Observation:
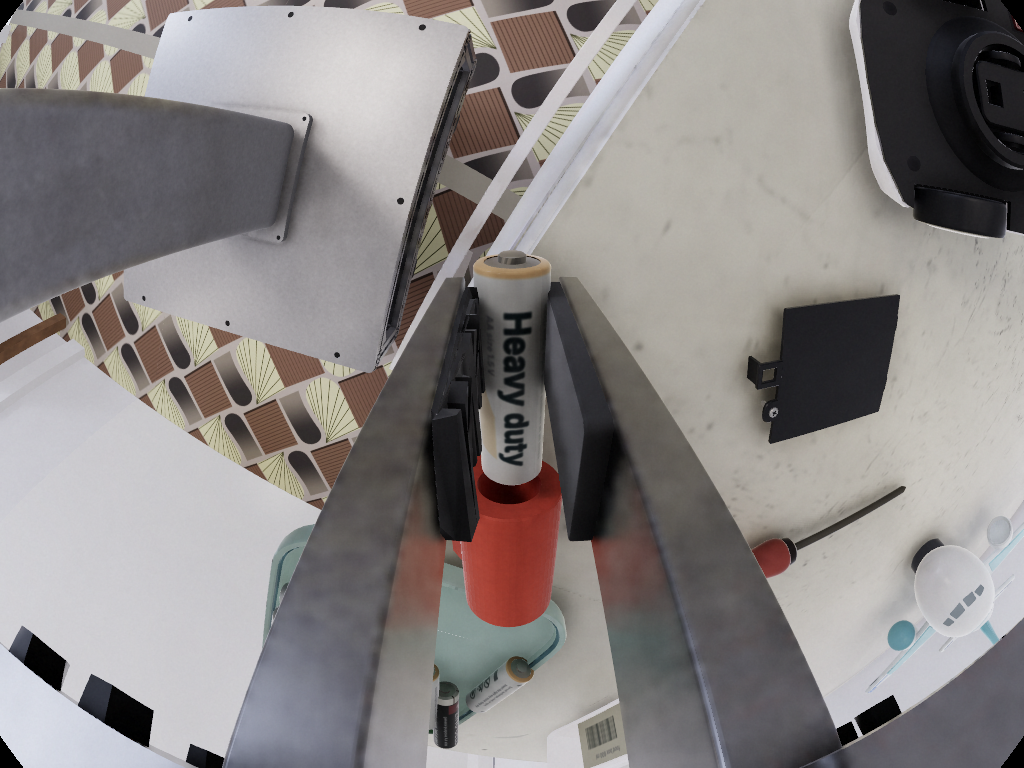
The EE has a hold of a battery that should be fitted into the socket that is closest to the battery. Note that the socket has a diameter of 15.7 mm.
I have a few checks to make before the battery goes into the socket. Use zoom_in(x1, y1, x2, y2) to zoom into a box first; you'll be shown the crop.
zoom_in(320, 220, 710, 610)
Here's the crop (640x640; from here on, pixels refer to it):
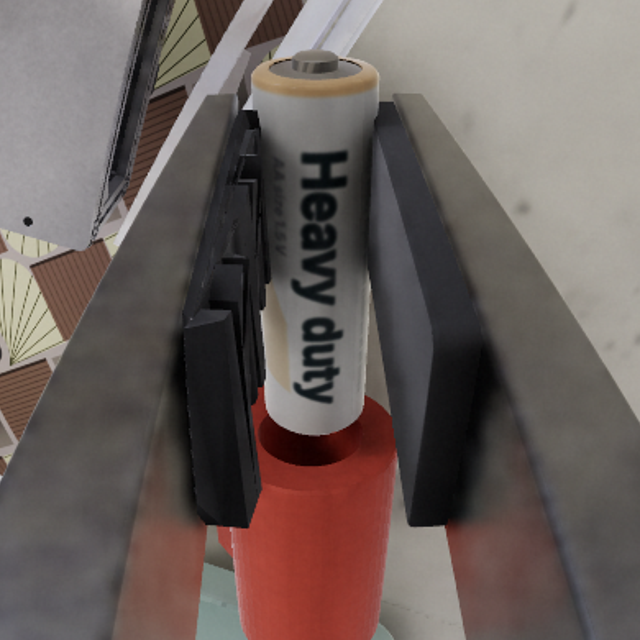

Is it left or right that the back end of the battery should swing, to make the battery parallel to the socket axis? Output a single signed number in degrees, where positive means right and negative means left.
0

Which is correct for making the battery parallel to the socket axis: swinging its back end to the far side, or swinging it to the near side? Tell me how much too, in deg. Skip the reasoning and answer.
5° to the far side

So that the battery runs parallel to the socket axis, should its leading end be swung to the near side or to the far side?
Near side
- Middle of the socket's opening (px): (310, 431)
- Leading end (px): (314, 405)
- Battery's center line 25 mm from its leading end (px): (314, 255)
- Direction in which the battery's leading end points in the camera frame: [0.00, 0.86, 0.51]
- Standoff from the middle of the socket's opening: 0.5 cm
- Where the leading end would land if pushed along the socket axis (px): (314, 432)
